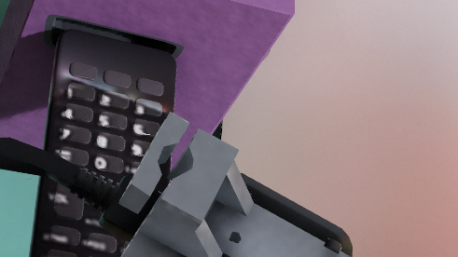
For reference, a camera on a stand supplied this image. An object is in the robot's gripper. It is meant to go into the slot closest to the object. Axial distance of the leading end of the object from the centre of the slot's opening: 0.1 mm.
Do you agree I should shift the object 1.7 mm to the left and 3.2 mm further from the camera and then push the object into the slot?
Not yet. That move goes the wrong way. Move the object 1.7 mm to the left and 3.2 mm nearer to the camera. Then slide it straight in.
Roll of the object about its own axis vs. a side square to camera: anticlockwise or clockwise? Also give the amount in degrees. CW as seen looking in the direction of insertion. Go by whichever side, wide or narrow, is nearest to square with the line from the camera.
clockwise, 13°
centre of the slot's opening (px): (110, 44)
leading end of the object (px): (114, 50)
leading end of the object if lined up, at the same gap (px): (110, 44)
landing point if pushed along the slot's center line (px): (114, 50)
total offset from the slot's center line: 3.6 mm
